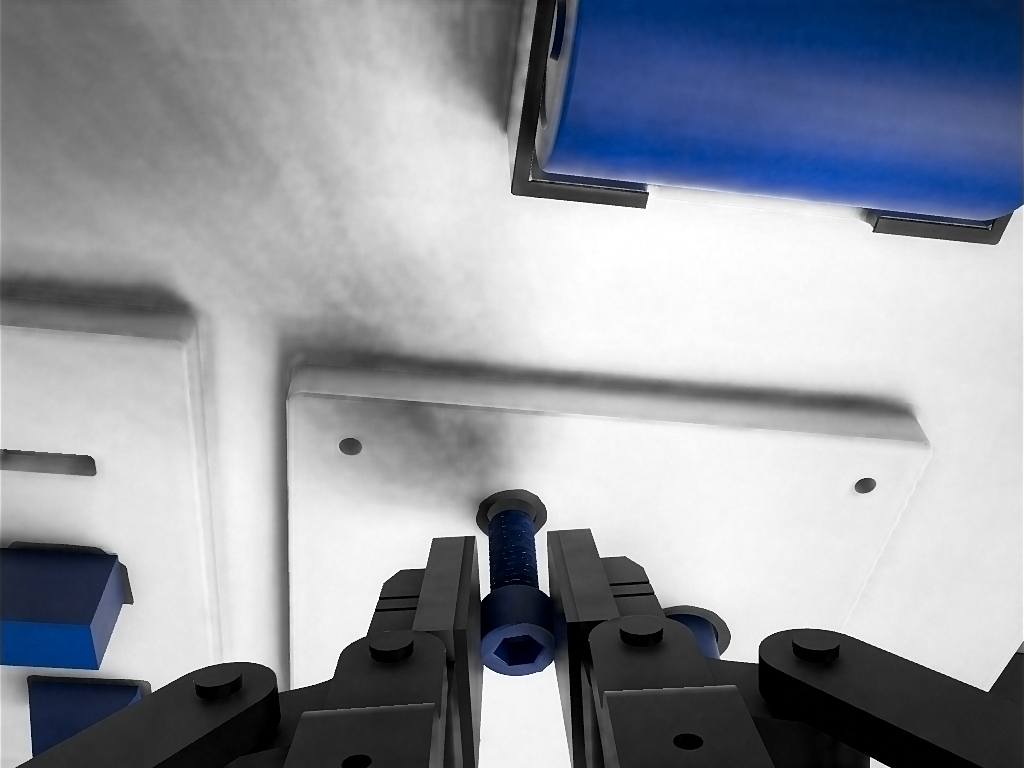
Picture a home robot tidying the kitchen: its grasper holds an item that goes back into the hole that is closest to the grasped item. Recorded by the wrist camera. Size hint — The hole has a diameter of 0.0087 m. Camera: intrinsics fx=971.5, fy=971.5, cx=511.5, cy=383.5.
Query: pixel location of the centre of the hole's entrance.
[511, 516]
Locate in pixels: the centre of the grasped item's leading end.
[510, 524]
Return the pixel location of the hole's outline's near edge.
[511, 498]
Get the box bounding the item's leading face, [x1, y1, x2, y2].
[488, 507, 533, 541]
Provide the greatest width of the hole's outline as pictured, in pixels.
50 px
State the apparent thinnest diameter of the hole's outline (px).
35 px
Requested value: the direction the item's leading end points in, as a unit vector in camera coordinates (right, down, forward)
[-0.04, -0.57, 0.82]
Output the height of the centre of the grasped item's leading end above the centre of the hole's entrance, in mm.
0 mm
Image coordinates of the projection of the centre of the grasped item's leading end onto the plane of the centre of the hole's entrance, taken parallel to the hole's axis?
[510, 522]
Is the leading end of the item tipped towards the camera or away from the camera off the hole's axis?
Away
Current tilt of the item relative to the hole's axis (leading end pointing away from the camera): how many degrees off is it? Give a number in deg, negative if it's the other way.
2
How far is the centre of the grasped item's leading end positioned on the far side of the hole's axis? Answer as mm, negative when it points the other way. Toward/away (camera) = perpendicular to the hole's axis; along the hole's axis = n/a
2
